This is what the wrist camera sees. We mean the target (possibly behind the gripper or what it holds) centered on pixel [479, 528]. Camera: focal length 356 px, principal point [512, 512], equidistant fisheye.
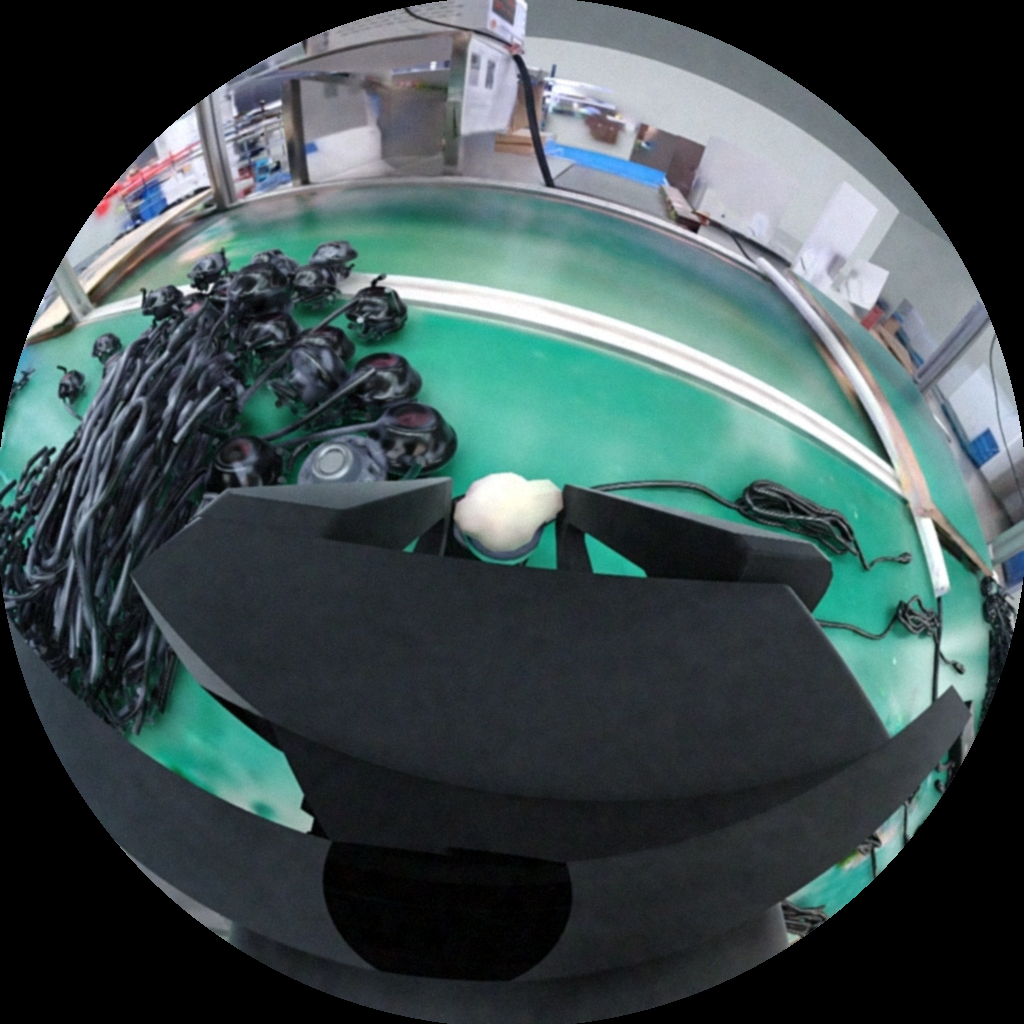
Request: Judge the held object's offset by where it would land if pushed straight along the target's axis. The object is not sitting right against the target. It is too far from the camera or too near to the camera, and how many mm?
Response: Too near to the camera, by 4.0 mm.

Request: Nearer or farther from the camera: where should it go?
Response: farther

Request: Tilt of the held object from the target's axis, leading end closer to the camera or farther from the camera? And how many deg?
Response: 1.0° farther

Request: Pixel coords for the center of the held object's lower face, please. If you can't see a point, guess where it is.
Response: [502, 526]

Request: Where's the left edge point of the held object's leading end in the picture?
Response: [462, 520]

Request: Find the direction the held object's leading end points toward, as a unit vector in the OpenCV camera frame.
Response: [-0.11, 0.41, 0.90]

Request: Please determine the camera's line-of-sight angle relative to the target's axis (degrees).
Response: 22.8

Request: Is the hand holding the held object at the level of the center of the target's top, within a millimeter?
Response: No

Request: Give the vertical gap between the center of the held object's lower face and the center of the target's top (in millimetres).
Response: 13.4

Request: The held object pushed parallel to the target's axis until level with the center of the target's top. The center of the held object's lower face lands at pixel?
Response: [498, 542]
